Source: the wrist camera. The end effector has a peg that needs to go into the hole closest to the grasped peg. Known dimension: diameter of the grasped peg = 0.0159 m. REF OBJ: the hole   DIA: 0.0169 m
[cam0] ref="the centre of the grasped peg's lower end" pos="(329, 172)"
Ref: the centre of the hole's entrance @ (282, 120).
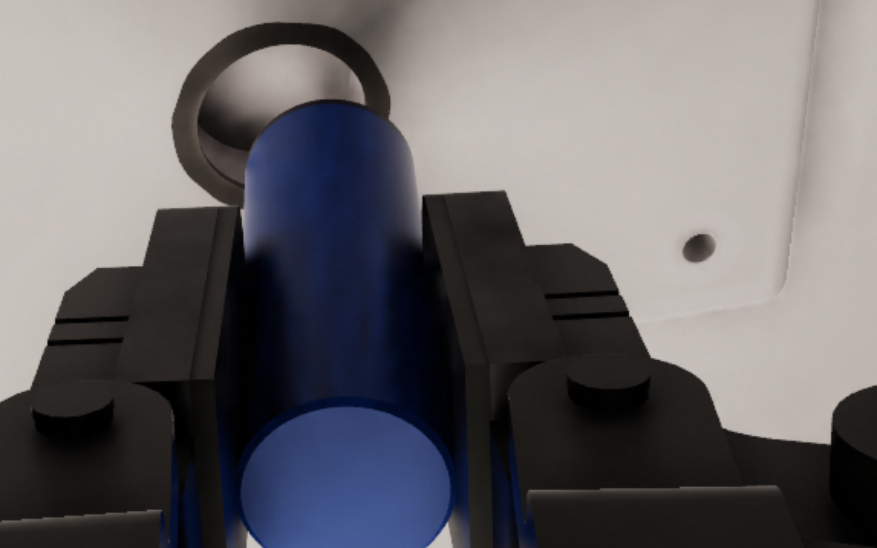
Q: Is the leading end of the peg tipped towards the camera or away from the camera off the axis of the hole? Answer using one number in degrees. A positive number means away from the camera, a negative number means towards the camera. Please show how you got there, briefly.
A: If it were straight, the peg would be seen about 35° from end-on
It's seen about 28° from end-on
Its rear end leans 35 - 28 = 7° towards the camera, so its leading end points away from the camera
=> +7

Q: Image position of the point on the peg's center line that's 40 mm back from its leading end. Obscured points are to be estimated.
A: (341, 419)

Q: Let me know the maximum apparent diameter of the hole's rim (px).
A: 173 px

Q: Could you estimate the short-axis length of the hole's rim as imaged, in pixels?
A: 145 px

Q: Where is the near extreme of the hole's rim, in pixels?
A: (256, 50)

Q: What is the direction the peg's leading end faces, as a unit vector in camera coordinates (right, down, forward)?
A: [0.01, -0.46, 0.89]

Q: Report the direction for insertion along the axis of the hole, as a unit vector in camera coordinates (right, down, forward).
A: [-0.17, -0.53, 0.83]

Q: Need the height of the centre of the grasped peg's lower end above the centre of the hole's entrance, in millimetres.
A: 10.7 mm

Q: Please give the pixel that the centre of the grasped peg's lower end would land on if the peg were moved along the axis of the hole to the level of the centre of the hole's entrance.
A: (307, 115)
